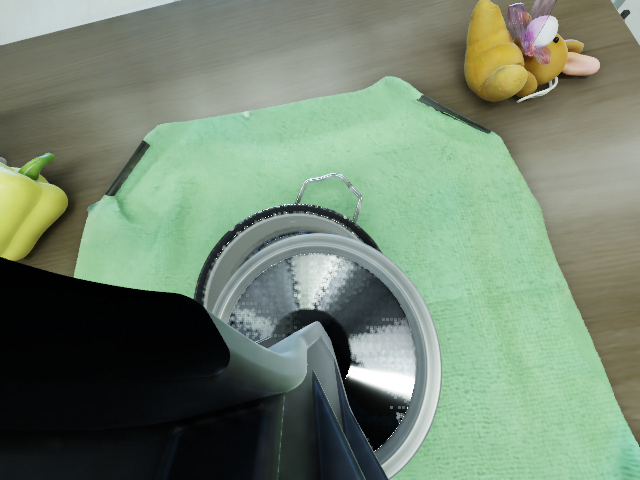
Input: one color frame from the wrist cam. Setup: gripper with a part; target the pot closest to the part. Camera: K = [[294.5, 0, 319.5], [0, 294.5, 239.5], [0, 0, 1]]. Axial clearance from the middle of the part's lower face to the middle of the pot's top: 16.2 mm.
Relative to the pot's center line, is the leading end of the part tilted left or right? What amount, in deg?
Right, 10°

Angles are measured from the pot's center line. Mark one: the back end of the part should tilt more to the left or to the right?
right

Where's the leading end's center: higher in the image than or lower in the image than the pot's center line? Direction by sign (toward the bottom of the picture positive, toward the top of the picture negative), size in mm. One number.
22

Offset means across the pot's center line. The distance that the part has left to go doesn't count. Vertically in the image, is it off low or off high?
Low
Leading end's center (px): (311, 351)
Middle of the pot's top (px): (291, 299)
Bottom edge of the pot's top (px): (288, 416)
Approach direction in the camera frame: [0.10, 0.27, 0.96]
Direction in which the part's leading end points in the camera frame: [0.27, 0.24, 0.93]
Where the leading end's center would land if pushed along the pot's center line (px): (315, 348)
